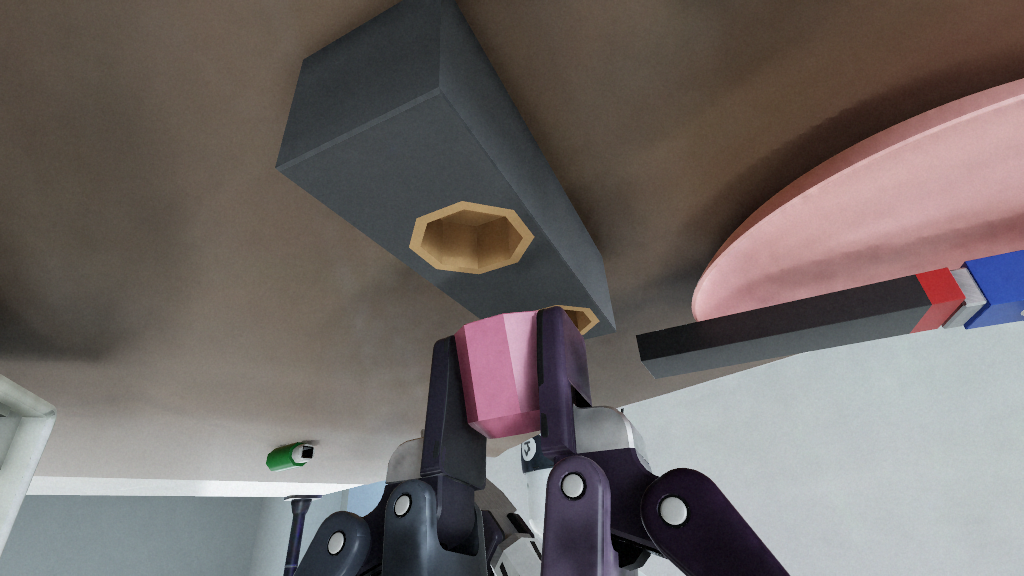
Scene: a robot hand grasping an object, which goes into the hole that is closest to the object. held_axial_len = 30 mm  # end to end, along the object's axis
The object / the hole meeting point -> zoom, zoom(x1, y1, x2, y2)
zoom(340, 150, 680, 490)
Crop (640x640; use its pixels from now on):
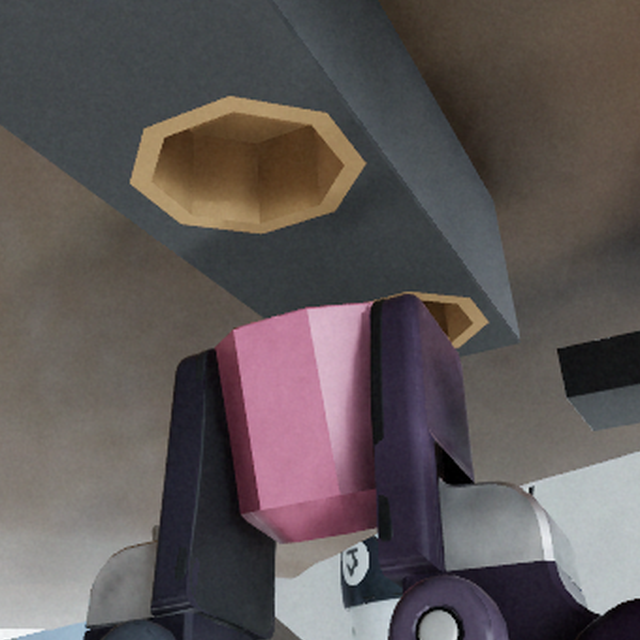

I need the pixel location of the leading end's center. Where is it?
(311, 329)

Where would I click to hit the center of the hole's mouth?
(247, 173)

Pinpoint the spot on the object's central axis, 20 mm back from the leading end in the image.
(334, 461)

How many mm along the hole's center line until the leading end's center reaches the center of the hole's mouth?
26.5 mm

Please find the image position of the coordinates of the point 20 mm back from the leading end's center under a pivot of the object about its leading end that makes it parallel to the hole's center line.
(319, 457)

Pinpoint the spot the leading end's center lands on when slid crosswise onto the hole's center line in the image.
(251, 320)

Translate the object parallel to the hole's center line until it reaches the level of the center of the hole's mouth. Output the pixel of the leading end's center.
(302, 185)

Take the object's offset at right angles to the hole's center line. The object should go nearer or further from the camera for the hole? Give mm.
Nearer, 4.1 mm.

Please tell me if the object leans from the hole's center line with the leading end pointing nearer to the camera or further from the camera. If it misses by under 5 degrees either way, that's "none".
Nearer

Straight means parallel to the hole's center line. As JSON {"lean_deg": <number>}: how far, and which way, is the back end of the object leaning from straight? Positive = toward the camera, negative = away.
{"lean_deg": -13}

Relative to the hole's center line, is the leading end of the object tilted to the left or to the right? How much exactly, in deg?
Left, 7 degrees

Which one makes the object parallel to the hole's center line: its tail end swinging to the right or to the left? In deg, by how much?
Left, 7 degrees
